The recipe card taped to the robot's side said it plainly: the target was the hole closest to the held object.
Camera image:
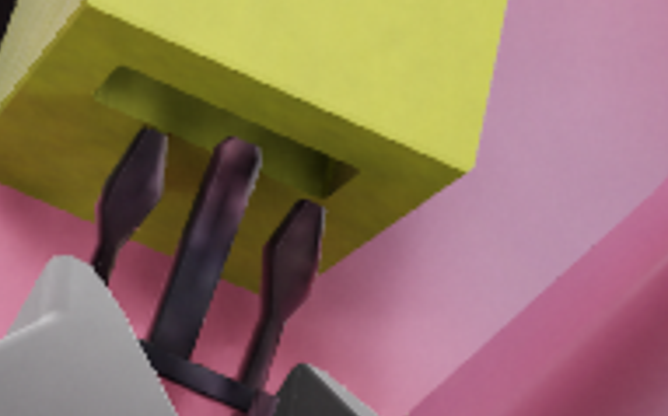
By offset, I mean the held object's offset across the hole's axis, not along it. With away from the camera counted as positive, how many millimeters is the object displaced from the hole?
-1.5 mm
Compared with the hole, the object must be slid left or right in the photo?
Left
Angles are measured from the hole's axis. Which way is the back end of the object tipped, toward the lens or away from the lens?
Away from the lens
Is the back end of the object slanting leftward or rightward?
It slants leftward.
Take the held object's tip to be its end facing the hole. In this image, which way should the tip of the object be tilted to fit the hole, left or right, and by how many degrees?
Left, 5 degrees
